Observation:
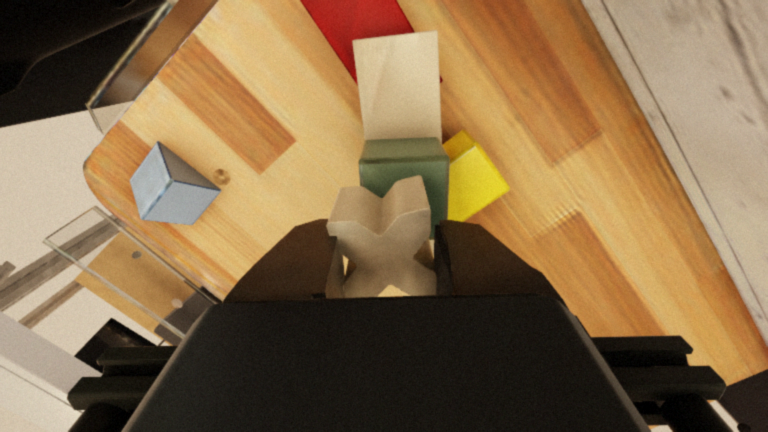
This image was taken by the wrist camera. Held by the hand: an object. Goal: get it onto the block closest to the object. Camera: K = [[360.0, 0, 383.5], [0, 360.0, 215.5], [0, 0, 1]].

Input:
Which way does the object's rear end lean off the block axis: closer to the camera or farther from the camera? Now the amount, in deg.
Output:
0 degrees
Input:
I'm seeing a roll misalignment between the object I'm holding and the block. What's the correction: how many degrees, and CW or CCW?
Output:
7° CW
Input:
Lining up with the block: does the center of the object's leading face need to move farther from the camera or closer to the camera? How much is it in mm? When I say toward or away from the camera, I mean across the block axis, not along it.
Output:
Closer, 1.0 mm
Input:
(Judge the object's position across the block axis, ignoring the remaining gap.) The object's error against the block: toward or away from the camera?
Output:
Away
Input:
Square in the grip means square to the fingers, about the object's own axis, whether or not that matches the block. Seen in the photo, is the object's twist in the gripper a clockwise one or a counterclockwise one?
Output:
It's a counterclockwise twist.
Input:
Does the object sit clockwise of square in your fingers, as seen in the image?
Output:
No
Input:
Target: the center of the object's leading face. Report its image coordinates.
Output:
[386, 219]
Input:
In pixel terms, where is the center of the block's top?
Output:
[404, 202]
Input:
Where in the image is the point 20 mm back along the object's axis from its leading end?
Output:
[385, 252]
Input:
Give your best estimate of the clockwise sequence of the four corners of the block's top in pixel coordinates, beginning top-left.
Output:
[357, 159], [450, 156], [447, 240], [363, 243]
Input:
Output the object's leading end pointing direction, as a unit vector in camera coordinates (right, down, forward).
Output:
[0.01, -0.42, 0.91]
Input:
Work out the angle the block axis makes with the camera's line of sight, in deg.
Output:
23 degrees
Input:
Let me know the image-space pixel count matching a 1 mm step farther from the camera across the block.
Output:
2.8
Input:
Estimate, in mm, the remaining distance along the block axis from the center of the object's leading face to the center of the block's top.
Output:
9.8 mm
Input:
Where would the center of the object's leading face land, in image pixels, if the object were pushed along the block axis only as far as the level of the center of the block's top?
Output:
[386, 206]
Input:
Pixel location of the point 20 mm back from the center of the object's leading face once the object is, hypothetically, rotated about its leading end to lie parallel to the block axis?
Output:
[386, 252]
